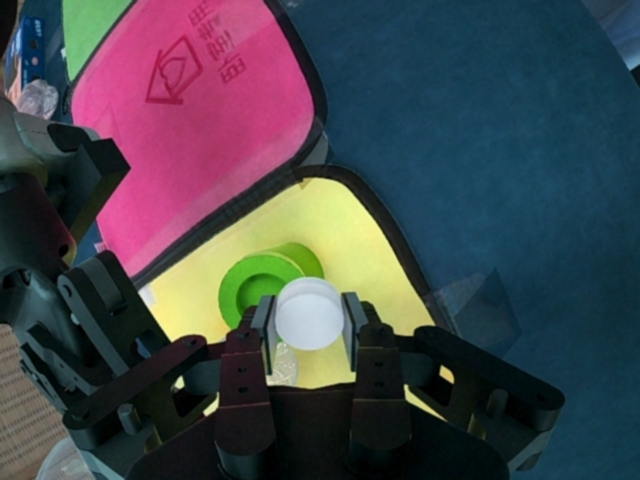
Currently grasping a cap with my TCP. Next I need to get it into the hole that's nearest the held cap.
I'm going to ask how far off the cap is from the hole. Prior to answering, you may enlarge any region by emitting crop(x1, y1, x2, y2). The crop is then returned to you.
crop(190, 180, 410, 400)
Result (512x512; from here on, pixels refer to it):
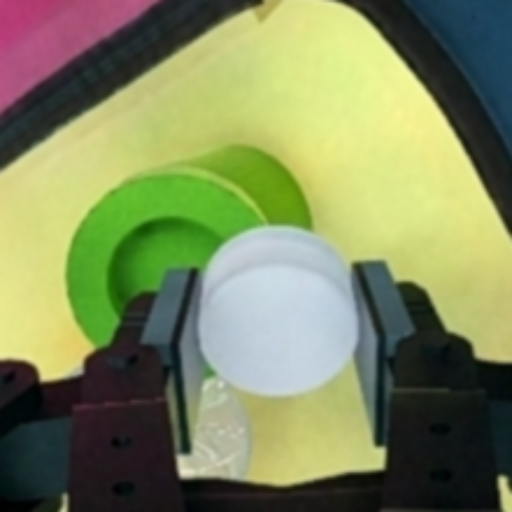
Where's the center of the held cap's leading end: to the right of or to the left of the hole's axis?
right
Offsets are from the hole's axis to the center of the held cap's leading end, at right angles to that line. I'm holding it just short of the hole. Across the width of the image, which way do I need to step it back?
To the left.
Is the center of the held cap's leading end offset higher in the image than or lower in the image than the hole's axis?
higher
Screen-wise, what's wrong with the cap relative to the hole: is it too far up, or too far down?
It's too far up on the screen.
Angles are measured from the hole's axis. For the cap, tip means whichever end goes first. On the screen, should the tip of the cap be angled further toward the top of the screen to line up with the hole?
No
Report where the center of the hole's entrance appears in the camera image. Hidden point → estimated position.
[173, 282]
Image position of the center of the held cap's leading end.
[276, 291]
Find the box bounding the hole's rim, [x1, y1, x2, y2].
[106, 216, 240, 346]
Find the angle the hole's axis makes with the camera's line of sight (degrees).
16 deg
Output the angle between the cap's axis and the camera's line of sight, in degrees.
31 deg
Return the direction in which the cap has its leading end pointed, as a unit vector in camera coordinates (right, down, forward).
[-0.05, -0.34, 0.94]
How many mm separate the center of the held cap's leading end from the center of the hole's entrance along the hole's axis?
28 mm
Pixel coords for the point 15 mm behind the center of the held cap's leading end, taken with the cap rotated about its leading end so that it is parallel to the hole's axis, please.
[283, 312]
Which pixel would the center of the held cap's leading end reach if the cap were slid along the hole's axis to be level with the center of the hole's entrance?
[268, 261]
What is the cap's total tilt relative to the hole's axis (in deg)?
16 deg
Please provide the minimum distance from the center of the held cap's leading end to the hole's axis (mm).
24 mm
